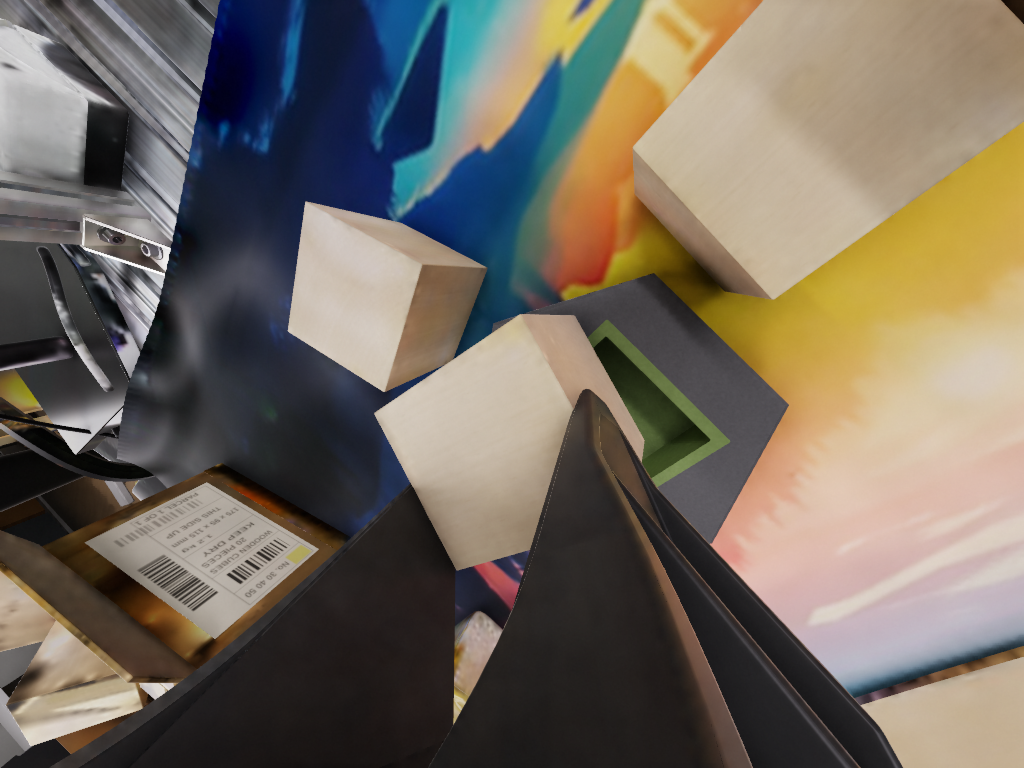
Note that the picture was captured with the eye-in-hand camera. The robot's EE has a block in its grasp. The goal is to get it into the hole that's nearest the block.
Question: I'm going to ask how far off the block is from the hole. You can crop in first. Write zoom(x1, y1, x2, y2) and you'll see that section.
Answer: zoom(260, 120, 750, 610)
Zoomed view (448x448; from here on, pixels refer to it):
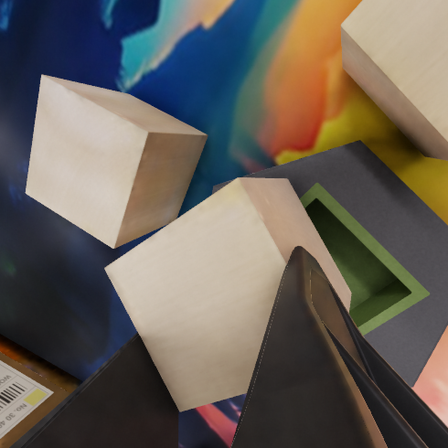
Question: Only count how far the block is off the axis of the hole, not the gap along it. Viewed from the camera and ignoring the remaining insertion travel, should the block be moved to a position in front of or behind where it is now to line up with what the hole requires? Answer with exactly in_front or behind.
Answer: behind
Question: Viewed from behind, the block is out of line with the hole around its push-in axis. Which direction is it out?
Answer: Clockwise
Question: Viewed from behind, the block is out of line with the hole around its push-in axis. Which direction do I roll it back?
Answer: Counterclockwise
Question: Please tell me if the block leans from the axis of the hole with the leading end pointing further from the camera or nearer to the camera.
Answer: further
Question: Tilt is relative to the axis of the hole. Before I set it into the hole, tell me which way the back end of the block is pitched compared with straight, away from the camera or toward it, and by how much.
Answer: Toward the camera by 4°
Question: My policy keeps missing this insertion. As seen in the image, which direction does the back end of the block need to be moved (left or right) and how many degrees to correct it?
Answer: Right, 6 degrees
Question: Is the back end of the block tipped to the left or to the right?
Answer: left
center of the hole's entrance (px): [311, 285]
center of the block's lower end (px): [262, 263]
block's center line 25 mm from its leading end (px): [243, 279]
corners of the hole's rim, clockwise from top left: [228, 279], [316, 197], [412, 292], [307, 359]
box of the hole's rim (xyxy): [228, 197, 412, 359]
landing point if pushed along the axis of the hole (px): [264, 260]
